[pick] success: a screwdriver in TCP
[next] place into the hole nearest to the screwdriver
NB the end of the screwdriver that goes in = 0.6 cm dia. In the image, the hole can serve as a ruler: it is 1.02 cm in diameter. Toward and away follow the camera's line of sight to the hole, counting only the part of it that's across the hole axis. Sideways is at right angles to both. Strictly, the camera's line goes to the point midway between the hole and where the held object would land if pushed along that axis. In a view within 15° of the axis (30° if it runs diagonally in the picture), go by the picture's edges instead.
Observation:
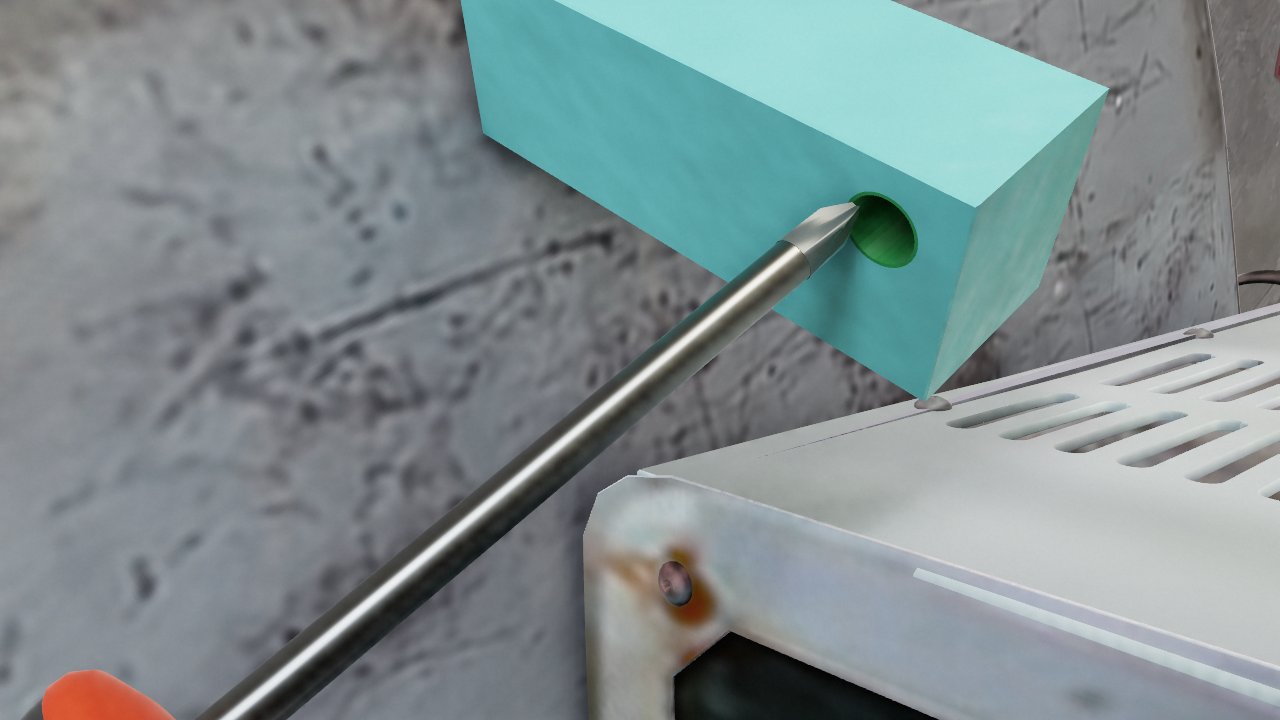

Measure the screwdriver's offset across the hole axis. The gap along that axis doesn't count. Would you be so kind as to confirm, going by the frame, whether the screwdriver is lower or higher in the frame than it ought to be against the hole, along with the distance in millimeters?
Higher, 4 mm
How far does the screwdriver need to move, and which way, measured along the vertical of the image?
4 mm toward the bottom
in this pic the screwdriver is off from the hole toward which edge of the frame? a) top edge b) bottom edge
a
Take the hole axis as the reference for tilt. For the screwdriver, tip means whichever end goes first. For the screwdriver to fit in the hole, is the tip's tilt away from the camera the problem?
No
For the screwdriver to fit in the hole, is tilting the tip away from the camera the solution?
Yes
